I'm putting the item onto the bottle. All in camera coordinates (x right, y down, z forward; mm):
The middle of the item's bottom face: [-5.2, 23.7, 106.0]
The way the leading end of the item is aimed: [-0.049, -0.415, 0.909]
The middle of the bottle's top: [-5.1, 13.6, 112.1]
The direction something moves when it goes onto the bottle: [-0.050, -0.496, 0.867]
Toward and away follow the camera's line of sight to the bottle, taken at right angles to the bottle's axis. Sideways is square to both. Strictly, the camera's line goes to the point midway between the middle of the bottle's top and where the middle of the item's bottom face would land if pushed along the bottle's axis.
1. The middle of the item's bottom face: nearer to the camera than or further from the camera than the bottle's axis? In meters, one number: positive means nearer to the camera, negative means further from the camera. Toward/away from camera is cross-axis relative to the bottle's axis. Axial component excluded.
-0.0058

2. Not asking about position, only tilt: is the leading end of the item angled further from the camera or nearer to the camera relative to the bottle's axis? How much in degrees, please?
Further, 5.2°

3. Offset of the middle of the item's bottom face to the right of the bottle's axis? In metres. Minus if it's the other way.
-0.0006
